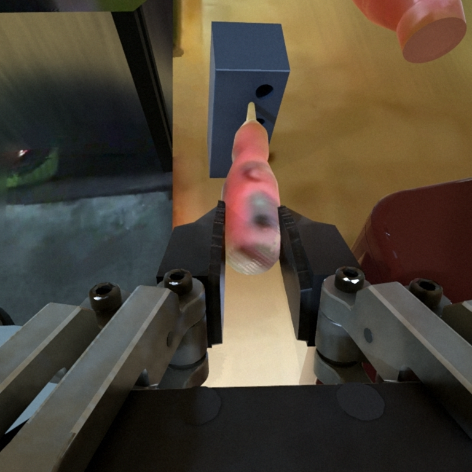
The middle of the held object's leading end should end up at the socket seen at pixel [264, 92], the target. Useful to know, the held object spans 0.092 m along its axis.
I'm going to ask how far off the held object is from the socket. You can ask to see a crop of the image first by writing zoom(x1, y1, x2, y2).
zoom(210, 50, 310, 150)
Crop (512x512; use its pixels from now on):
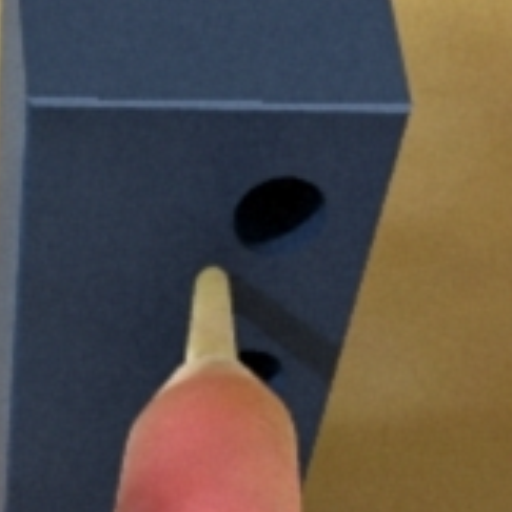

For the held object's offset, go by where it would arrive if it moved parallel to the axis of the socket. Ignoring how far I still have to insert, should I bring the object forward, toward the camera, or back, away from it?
I should bring it forward.

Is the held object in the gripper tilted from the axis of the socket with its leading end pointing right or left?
Right

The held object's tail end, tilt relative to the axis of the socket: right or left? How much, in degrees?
Left, 3°

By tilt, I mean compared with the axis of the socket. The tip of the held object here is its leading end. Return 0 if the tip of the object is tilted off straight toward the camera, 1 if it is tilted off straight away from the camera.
1

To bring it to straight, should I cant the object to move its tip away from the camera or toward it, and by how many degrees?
Tip toward the camera, 15°

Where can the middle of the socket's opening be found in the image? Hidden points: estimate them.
(280, 217)

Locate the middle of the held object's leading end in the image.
(211, 284)

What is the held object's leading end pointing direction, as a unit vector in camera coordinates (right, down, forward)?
[0.01, -0.79, 0.62]

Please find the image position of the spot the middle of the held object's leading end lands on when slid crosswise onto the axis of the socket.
(282, 230)

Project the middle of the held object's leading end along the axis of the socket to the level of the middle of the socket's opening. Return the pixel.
(209, 271)
